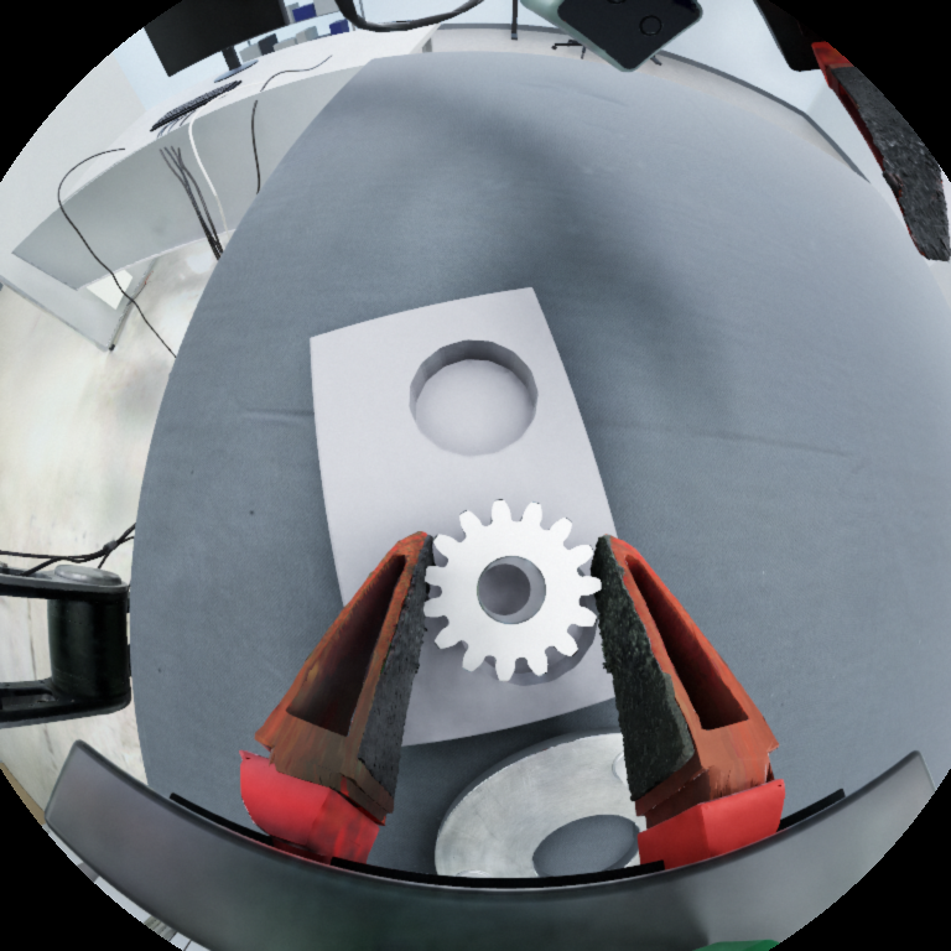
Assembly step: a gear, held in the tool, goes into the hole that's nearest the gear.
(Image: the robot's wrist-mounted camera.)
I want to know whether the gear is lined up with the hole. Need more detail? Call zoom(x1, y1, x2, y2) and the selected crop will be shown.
zoom(300, 410, 620, 730)
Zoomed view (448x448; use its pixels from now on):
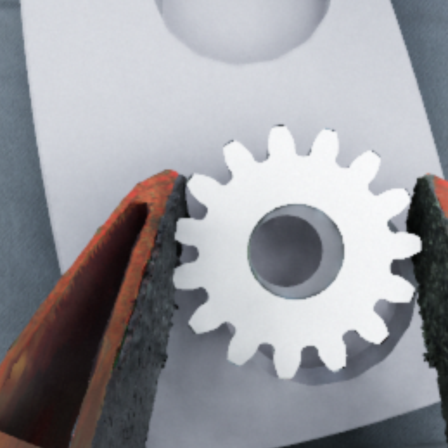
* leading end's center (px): (286, 251)
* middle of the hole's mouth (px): (321, 291)
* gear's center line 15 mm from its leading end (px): (291, 251)
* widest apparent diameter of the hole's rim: 198 px
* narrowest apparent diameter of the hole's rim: 190 px
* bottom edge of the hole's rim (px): (320, 385)
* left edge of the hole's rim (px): (220, 292)
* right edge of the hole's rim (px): (418, 285)

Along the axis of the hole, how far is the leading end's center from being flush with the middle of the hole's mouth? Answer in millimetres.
Can't tell exactly from nearly end-on: roughly 3 to 17 mm. A side view would settle it.
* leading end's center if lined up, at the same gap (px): (328, 298)
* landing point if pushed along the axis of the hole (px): (283, 247)

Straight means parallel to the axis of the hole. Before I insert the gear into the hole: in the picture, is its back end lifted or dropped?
Lifted

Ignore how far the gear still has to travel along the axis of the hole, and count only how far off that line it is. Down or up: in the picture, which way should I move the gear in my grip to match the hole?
down

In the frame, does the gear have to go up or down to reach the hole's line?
It has to go down in the frame.

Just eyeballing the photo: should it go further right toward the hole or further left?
It should go further right.

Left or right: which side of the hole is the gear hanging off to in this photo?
left
